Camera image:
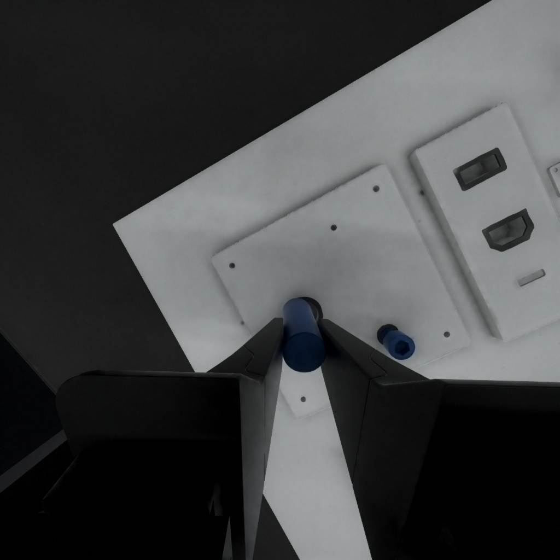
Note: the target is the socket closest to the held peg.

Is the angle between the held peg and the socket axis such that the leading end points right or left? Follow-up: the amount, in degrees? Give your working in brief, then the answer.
Leading end at (296, 311)
30 mm back along its center line: (300, 331)
If it were straight, that would be at (296, 326)
The difference has a component of 3.8 px right
At about 2.24 px/mm, that's 3.8 / 2.24 = 1.7 mm
Its tail end leans asin(1.7 / 30) = 3° that way, so its leading end points left
Answer: Left, 3 degrees

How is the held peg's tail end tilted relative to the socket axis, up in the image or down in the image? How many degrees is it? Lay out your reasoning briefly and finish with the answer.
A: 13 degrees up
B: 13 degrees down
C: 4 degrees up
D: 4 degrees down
Leading end at (296, 311)
30 mm back along its center line: (300, 331)
If it were straight, that would be at (296, 326)
The difference has a component of 5.1 px down in the image
At about 2.18 px/mm, that's 5.1 / 2.18 = 2.3 mm
Its tail end leans asin(2.3 / 30) = 4° that way, so its leading end points up in the image
Answer: D

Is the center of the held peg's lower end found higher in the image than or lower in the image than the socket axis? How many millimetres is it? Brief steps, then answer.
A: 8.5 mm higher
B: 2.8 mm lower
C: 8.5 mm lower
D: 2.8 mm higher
Leading end at (296, 311), socket at (303, 315)
Gap along the axis ≈ 2.1 mm
Pushed straight in, it lands at (296, 310)
Its miss has a component of 4.8 px up in the image
Scale that way ≈ 1.7 px/mm
Offset = 4.8 / 1.7 = 2.8 mm
Answer: D
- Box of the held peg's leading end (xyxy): [282, 297, 310, 324]
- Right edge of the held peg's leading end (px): (310, 311)
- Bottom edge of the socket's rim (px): (303, 330)
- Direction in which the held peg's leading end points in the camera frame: [0.01, -0.18, 0.98]
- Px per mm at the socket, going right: 1.7
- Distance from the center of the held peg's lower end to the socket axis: 5.0 mm
